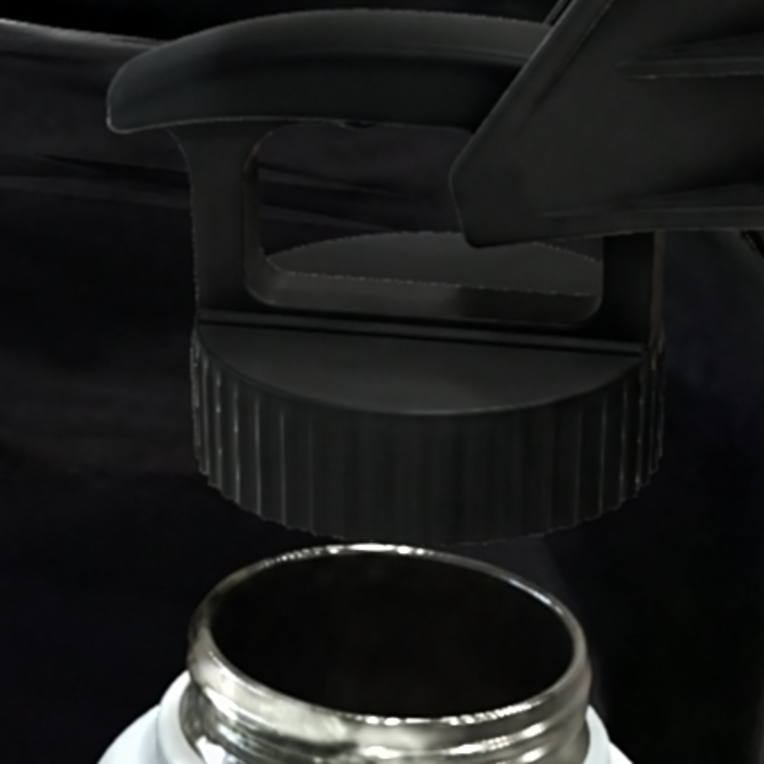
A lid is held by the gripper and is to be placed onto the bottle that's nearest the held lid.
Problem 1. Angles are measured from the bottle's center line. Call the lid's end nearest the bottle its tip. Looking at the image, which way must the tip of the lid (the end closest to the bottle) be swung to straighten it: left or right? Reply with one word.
left

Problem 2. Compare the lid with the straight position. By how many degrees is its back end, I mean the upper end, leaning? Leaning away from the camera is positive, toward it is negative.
+2°

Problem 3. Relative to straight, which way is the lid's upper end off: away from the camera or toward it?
Its upper end is off away from the camera.

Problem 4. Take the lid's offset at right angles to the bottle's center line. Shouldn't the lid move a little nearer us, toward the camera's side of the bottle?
Yes

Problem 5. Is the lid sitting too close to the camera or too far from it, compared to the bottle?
Too far

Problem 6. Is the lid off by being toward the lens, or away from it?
Away from the lens, 2.7 mm.

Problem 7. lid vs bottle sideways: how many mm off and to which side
3.1 mm, right

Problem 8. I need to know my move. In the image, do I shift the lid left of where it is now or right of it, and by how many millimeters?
Left of it, 3.1 mm

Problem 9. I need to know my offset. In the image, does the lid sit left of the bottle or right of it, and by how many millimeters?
Right of it, 3.1 mm
